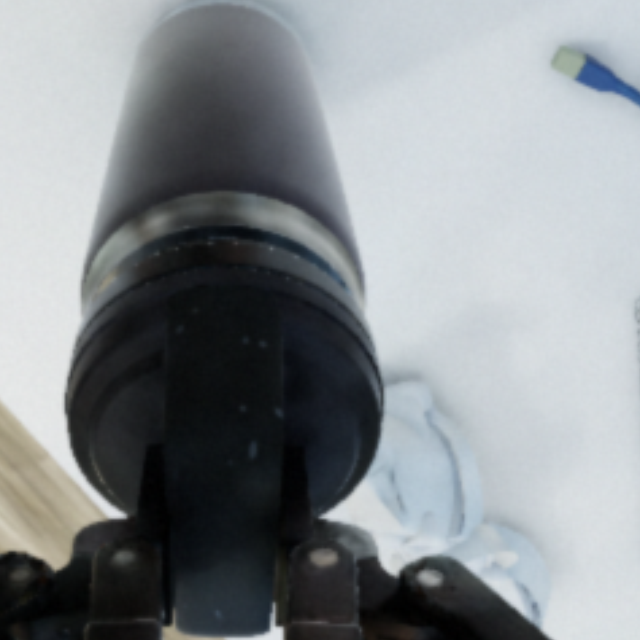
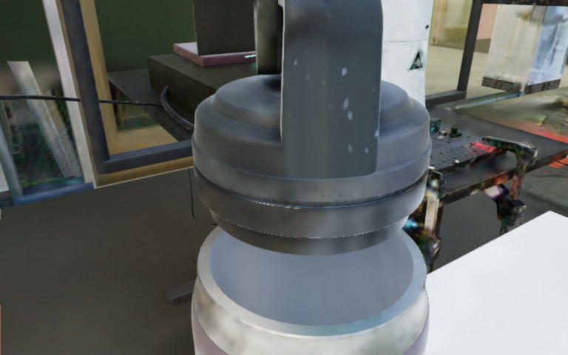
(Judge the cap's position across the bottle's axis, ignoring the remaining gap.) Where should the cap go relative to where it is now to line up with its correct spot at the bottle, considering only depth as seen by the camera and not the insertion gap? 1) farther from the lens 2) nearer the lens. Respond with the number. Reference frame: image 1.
1

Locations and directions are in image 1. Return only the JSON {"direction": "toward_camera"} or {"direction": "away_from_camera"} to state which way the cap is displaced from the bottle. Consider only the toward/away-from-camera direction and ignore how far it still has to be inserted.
{"direction": "toward_camera"}

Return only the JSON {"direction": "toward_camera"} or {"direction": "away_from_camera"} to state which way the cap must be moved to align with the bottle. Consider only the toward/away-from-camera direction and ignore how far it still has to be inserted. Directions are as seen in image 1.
{"direction": "away_from_camera"}
